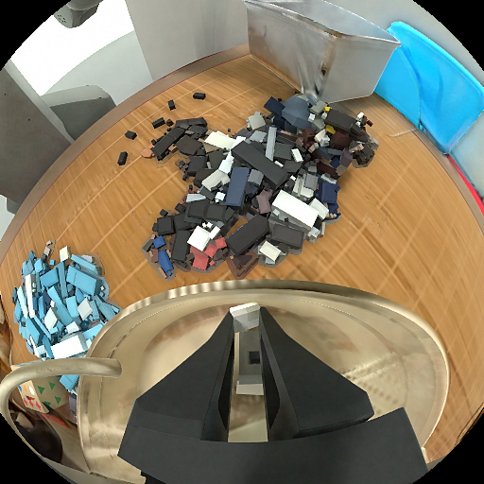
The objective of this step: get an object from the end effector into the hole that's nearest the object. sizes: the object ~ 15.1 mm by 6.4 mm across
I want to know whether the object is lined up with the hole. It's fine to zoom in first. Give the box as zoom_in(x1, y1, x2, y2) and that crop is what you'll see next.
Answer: zoom_in(190, 260, 320, 390)
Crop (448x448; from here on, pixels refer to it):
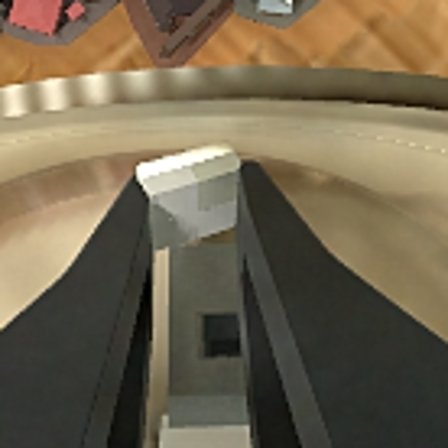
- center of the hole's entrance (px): [252, 333]
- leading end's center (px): [190, 224]
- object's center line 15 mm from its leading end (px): [189, 167]
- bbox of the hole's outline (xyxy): [202, 310, 305, 356]
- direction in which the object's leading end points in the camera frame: [0.02, 0.85, 0.52]
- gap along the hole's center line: 28 mm
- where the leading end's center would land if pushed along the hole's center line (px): [190, 323]
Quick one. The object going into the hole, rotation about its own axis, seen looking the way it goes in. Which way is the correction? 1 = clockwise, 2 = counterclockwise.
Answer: 1
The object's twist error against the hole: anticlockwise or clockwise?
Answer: The twist error is anticlockwise.
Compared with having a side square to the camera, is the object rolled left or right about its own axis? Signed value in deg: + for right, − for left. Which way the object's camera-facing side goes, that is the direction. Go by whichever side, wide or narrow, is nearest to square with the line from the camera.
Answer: 20.5
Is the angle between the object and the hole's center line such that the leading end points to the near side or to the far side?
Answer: far side
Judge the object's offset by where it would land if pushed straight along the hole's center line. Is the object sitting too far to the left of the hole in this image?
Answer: Yes
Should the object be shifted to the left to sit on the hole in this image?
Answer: No
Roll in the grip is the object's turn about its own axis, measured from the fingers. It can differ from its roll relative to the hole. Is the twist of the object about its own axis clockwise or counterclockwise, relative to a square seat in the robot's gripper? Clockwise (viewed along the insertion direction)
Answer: counterclockwise
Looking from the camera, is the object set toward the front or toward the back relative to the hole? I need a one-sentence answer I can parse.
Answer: It is set toward the back.
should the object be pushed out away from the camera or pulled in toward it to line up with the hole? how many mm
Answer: pulled in toward the camera, 2 mm
